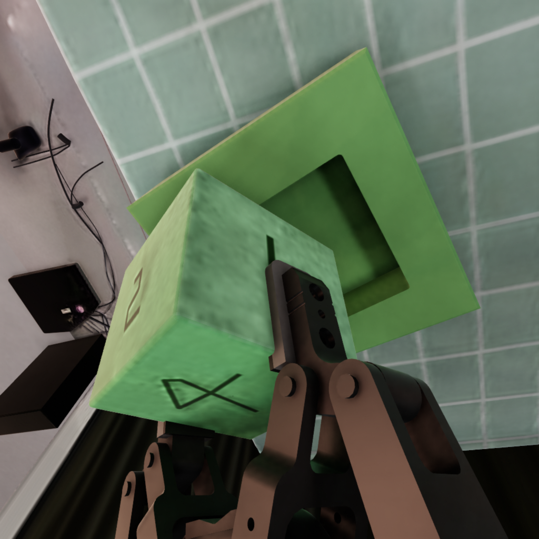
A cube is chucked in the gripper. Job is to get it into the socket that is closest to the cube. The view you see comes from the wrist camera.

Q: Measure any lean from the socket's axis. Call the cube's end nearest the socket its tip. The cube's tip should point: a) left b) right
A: b

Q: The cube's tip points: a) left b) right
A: a

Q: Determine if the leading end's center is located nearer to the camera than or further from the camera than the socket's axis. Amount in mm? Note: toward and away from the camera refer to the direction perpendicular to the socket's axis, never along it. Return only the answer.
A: 0.8 mm nearer

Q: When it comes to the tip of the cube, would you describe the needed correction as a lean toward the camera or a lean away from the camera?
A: Away

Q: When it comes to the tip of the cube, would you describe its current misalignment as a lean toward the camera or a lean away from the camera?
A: Toward

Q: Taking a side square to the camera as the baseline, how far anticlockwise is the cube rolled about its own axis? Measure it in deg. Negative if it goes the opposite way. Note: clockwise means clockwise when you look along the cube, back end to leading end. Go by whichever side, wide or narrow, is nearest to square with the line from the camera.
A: -34

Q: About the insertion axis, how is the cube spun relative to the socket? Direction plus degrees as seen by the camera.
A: CCW 17°

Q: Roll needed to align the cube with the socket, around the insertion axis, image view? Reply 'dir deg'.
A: cw 17

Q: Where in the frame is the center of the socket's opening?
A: (311, 262)

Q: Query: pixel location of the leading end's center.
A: (229, 260)

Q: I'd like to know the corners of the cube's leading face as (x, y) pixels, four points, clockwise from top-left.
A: (197, 165), (339, 253), (249, 320), (118, 267)

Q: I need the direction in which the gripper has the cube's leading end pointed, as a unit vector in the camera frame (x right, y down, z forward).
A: [-0.05, -0.75, 0.66]

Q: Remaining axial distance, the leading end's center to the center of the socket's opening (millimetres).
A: 18.3 mm

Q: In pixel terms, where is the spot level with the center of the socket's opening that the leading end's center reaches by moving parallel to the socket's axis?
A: (237, 243)
